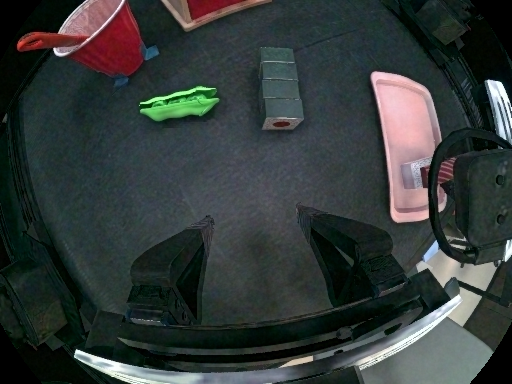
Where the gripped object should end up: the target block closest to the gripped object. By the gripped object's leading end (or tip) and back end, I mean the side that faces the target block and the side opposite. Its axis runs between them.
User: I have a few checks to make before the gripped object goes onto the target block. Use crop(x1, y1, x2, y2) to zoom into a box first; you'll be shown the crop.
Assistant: crop(380, 130, 480, 230)
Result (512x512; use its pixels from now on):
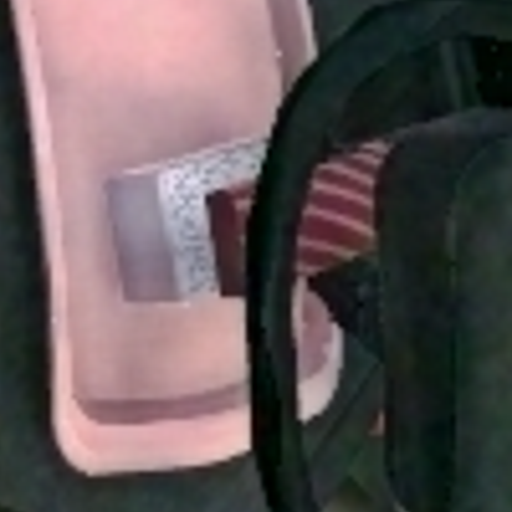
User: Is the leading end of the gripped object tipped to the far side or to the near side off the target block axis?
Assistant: far side
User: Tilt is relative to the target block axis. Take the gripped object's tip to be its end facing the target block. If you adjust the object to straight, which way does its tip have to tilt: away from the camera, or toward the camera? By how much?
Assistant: Toward the camera, 6.8 degrees
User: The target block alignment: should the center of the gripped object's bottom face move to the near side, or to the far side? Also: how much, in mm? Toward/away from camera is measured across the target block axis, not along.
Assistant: Can't tell exactly from this view: somewhere between 11.0 mm to the far side and 23.0 mm to the far side. I'd look again from closer, or from another side.
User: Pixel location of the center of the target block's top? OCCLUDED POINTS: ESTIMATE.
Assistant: [242, 214]
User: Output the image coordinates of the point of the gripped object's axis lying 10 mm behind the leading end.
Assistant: [329, 213]
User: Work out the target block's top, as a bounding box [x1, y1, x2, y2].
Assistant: [158, 131, 311, 310]
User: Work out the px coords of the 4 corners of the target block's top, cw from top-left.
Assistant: [158, 170], [290, 131], [311, 253], [182, 310]
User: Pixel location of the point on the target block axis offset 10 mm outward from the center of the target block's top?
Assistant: [268, 212]
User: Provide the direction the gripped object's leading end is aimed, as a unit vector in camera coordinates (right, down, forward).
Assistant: [0.05, -0.05, 1.00]
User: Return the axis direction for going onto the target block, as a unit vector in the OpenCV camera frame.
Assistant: [-0.07, -0.02, 1.00]
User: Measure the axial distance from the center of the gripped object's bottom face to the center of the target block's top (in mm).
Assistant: 31.7
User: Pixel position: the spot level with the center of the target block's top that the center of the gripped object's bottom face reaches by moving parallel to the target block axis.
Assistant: [214, 221]
